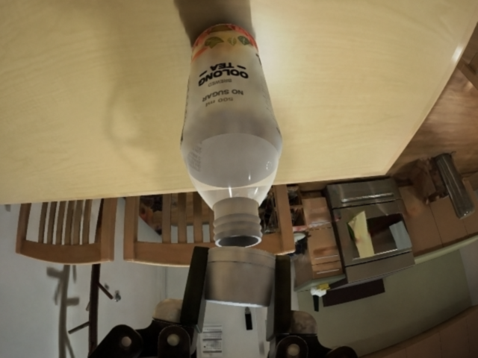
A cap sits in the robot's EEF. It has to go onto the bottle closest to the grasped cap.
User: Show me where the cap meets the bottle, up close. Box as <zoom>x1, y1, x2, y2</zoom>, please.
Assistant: <zoom>170, 170, 330, 330</zoom>
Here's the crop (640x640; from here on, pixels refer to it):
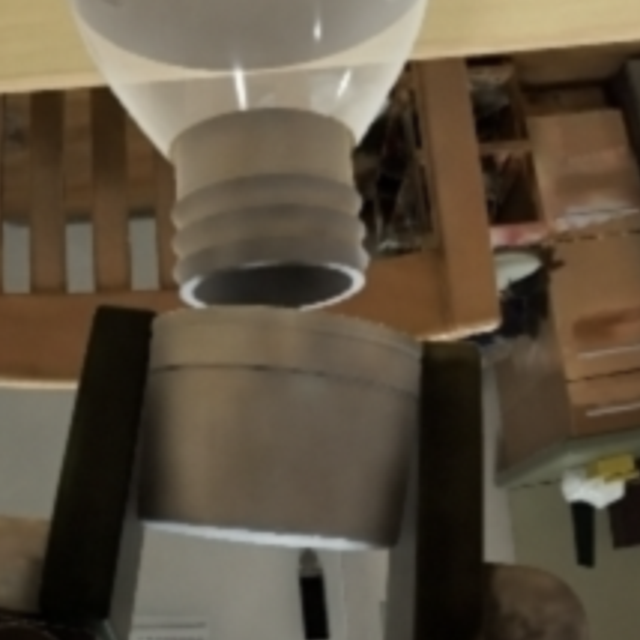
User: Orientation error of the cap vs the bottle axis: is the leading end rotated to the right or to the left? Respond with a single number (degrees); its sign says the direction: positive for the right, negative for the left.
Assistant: 10
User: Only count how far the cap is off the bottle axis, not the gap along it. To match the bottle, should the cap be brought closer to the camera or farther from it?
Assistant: Farther
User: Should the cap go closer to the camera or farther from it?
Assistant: Farther
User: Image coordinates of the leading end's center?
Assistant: (286, 344)
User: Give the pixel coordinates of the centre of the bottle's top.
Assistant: (272, 289)
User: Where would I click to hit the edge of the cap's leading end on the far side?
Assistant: (287, 373)
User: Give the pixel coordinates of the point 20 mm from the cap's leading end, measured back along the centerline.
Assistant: (269, 511)
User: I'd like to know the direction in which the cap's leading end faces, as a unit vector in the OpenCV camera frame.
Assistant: [0.10, -0.85, 0.52]
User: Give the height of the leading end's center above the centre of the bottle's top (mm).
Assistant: 11 mm
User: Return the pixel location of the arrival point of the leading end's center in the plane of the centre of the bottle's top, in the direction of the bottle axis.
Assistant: (279, 256)
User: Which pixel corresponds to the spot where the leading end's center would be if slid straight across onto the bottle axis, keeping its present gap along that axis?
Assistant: (278, 369)
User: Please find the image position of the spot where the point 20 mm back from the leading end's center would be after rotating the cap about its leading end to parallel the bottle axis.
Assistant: (299, 511)
